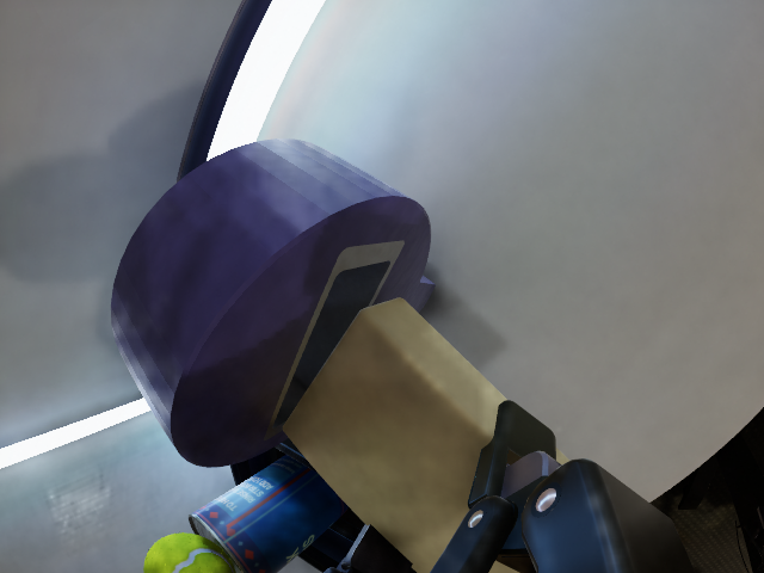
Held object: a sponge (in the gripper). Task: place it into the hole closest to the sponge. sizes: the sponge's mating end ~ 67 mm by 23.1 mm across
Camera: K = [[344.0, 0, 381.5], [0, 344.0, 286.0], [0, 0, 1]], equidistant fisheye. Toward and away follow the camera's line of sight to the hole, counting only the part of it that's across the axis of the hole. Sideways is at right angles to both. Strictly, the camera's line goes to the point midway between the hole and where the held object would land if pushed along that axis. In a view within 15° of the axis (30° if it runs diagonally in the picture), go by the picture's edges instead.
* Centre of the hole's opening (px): x=325, y=353
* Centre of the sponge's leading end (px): x=333, y=369
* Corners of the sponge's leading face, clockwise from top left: x=359, y=306, x=401, y=294, x=318, y=407, x=279, y=428
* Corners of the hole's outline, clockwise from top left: x=338, y=271, x=392, y=260, x=318, y=400, x=271, y=429
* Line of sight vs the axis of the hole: 70 degrees
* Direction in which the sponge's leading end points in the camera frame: [-0.67, -0.66, 0.33]
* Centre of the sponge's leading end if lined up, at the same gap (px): x=334, y=361
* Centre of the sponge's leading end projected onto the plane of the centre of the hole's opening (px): x=325, y=361
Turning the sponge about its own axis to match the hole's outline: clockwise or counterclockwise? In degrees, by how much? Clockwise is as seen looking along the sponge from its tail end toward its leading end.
Counterclockwise, 1 degree
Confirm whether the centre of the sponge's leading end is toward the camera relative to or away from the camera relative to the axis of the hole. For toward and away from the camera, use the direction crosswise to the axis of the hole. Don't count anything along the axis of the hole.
Away
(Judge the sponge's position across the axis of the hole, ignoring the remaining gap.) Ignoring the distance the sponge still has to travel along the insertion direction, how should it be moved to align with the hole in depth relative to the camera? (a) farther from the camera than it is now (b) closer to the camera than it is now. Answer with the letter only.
b
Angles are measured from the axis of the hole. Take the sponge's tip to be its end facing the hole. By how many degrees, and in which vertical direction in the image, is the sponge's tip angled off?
6° up
